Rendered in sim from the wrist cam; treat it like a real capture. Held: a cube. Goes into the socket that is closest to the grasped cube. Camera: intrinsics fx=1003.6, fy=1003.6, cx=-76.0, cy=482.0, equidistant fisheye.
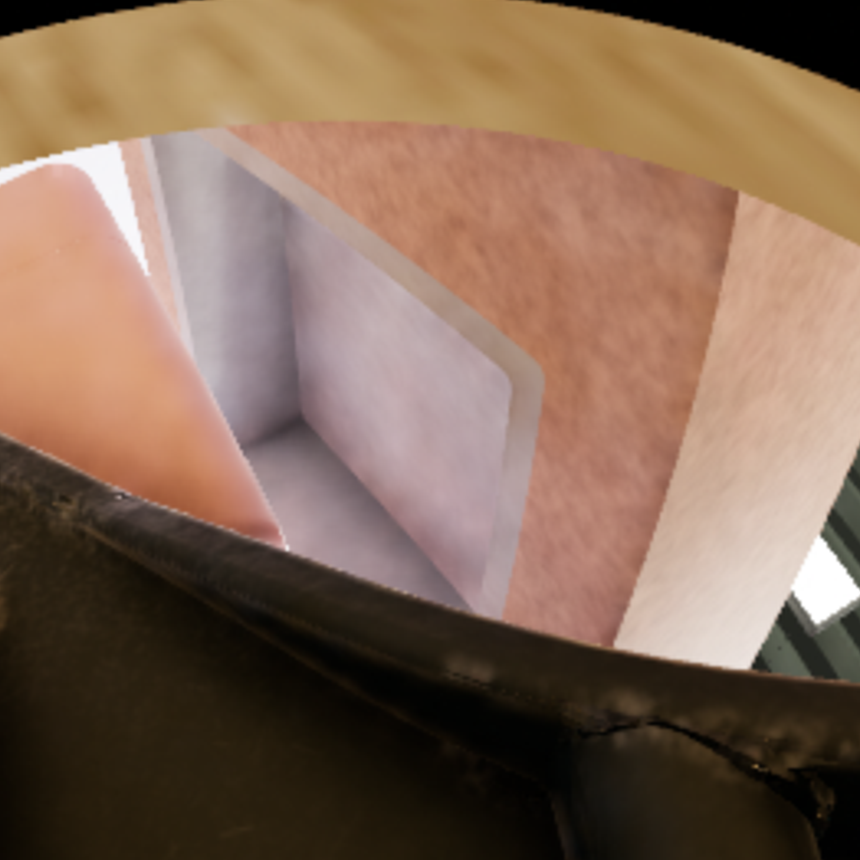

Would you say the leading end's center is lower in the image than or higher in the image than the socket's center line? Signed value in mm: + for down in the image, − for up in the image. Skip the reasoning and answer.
-0.6
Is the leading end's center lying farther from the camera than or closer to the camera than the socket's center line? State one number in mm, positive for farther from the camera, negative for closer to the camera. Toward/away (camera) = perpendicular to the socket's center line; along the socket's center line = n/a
0.5
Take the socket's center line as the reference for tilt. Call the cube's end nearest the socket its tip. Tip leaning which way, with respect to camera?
Toward the camera.
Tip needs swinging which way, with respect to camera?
Away from the camera.
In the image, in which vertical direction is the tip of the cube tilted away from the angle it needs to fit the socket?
Down
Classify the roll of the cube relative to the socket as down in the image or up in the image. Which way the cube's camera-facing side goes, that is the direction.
Down
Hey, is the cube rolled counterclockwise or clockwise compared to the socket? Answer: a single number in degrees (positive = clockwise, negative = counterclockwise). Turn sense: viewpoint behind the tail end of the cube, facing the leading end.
2
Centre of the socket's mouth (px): (310, 434)
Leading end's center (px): (225, 471)
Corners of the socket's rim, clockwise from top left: (140, 96), (512, 379), (442, 767), (212, 461)
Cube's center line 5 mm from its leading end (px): (186, 489)
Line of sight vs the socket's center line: 69 degrees
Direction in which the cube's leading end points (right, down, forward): [0.89, -0.39, -0.21]
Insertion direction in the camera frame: [0.91, -0.42, 0.00]
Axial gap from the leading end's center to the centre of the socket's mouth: 11.3 mm
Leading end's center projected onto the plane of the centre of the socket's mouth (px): (307, 431)
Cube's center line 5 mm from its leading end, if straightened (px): (188, 490)
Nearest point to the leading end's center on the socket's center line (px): (229, 475)
